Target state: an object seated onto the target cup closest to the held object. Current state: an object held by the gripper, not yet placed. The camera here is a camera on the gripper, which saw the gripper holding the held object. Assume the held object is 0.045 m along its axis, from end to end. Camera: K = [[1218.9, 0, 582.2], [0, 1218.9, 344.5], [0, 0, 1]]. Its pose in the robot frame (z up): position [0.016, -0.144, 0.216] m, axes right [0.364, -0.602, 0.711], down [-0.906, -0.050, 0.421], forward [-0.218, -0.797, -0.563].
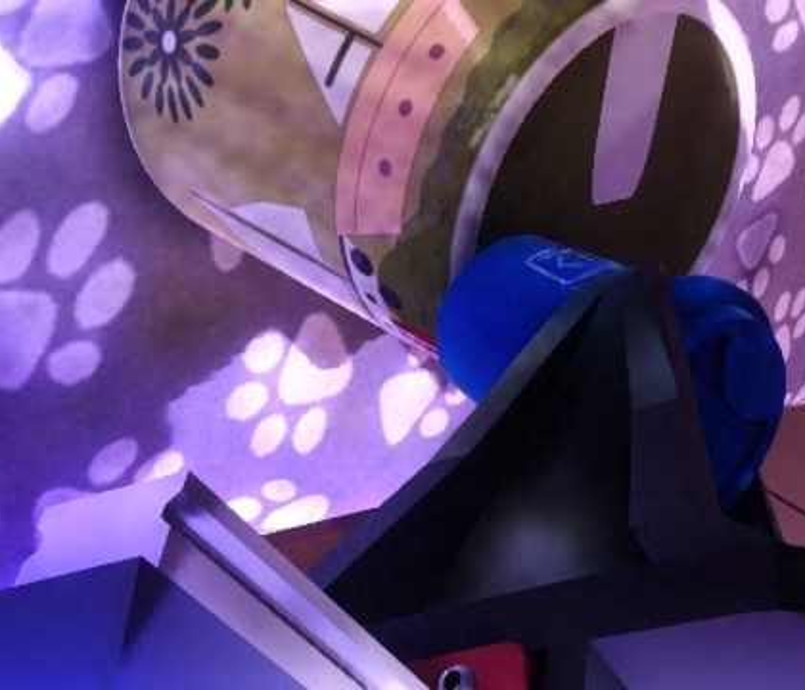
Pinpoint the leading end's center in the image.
(502, 314)

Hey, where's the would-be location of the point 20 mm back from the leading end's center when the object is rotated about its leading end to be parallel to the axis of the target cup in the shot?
(594, 369)

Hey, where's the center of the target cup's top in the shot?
(615, 200)

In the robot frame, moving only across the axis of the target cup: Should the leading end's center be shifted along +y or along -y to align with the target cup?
-y

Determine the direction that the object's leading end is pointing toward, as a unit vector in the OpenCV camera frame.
[-0.64, -0.36, 0.68]

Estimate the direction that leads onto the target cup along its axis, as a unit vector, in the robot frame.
[0.00, 0.00, -1.00]

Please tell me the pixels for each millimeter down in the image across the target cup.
5.9

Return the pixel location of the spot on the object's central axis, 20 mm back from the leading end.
(584, 362)

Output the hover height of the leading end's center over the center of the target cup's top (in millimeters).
5

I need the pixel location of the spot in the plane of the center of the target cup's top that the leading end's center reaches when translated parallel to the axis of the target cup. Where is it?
(483, 303)

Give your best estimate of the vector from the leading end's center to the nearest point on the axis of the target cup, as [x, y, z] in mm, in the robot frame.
[21.0, -22.8, 0.0]

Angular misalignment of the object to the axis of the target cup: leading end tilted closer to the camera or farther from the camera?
Farther

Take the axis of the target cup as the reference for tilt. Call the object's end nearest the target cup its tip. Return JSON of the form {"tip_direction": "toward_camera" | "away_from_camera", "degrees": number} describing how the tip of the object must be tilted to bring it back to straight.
{"tip_direction": "toward_camera", "degrees": 8}

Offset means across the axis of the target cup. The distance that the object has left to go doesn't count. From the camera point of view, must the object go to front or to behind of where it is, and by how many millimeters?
To behind, 18 mm

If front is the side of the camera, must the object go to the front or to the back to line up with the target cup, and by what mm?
To the back, 18 mm.

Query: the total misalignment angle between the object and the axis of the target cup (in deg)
8
